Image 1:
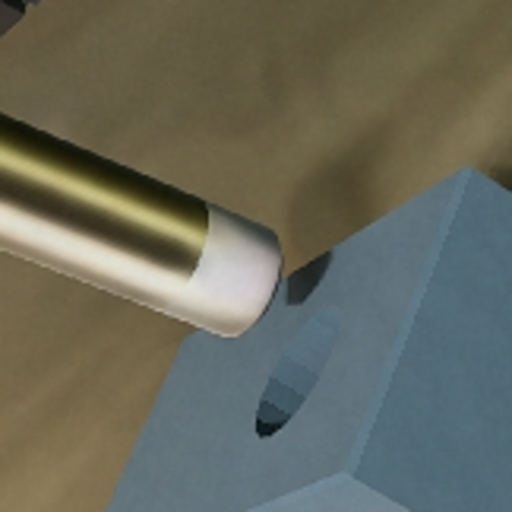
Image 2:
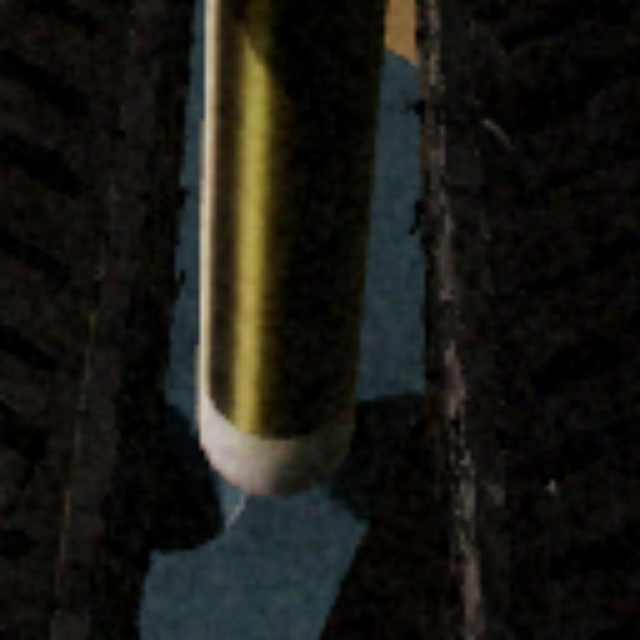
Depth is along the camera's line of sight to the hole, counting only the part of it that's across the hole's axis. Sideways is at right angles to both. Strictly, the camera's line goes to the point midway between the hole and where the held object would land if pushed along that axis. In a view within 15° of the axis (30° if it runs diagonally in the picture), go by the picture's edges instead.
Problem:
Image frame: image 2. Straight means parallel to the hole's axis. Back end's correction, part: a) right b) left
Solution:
a
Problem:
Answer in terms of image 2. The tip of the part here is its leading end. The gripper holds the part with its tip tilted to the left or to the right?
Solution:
The tip is tilted to the right.
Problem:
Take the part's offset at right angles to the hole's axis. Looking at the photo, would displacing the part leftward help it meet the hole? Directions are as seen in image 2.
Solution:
Yes
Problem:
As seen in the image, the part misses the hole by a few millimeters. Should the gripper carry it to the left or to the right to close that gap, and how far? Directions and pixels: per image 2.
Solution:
To the left, 5 mm
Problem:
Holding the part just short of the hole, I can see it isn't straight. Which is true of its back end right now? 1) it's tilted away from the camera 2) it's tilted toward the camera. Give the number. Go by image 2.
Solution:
2
